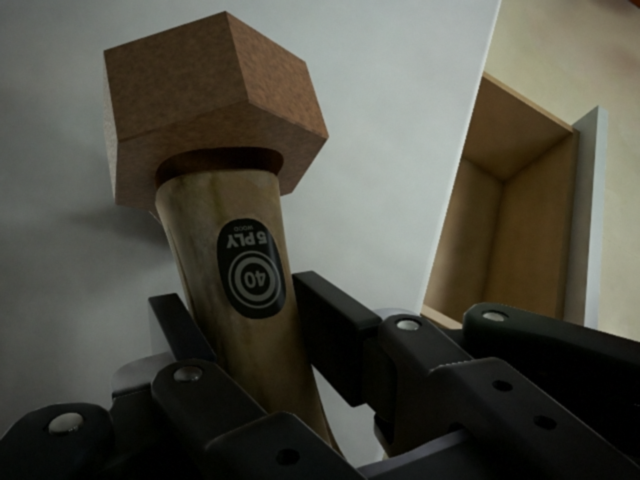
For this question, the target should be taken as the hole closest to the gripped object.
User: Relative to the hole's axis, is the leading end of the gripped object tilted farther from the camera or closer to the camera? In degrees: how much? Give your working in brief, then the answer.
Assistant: If it were straight, the gripped object would be seen about 63° from end-on
It's seen about 64° from end-on
Its tail end leans 64 - 63 = 1° farther from the camera, so its leading end points closer to the camera
So: closer, 1°
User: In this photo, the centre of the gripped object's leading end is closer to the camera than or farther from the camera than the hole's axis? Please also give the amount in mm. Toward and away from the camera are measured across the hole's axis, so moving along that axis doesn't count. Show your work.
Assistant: Leading end at (217, 187), hole at (221, 172)
Gap along the axis ≈ 3.0 mm
Pushed straight in, it lands at (215, 177)
Its miss has a component of 4.3 px farther from the camera
Scale that way ≈ 1.71 px/mm
Offset = 4.3 / 1.71 = 2.5 mm
So: farther, 2.5 mm
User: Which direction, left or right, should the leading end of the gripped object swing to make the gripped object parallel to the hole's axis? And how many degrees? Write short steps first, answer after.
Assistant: Leading end at (217, 187)
50 mm back along its center line: (254, 364)
If it were straight, that would be at (257, 362)
The difference has a component of 3.1 px left
At about 4.06 px/mm, that's 3.1 / 4.06 = 0.8 mm
Its tail end leans asin(0.8 / 50) = 1° that way, so its leading end points right
So: left, 1°
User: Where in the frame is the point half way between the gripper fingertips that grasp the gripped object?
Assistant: (236, 317)
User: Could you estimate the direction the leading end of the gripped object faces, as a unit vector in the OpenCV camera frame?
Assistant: [-0.25, -0.92, 0.30]
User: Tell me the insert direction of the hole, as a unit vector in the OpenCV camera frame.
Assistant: [-0.26, -0.91, 0.32]
